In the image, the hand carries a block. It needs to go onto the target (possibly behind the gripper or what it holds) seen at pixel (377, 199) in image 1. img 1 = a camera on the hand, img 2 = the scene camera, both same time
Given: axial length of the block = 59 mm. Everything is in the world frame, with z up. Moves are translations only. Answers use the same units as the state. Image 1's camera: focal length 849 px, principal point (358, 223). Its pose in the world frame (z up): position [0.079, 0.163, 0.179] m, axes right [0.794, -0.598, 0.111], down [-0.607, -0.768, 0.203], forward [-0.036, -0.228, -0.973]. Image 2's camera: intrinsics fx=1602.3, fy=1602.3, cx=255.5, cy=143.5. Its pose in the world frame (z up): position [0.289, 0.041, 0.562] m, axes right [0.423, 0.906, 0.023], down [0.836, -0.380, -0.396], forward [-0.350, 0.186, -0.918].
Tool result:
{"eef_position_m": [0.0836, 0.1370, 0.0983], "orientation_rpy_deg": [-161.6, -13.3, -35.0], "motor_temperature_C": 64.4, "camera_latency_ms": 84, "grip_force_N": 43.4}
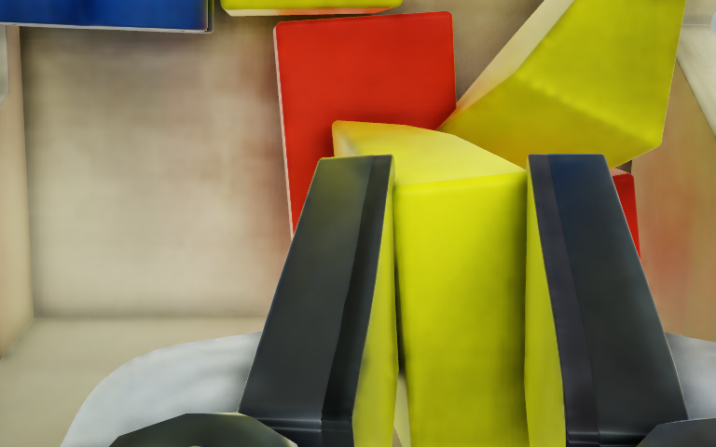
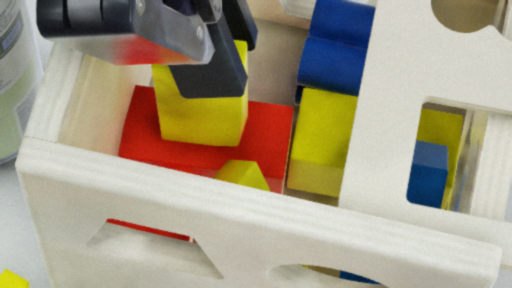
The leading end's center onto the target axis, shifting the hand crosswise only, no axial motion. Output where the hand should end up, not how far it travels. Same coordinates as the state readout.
[0.0838, 0.1376, 0.0983]

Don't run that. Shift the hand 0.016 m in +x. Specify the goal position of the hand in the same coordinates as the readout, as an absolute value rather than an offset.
[0.0996, 0.1370, 0.0983]
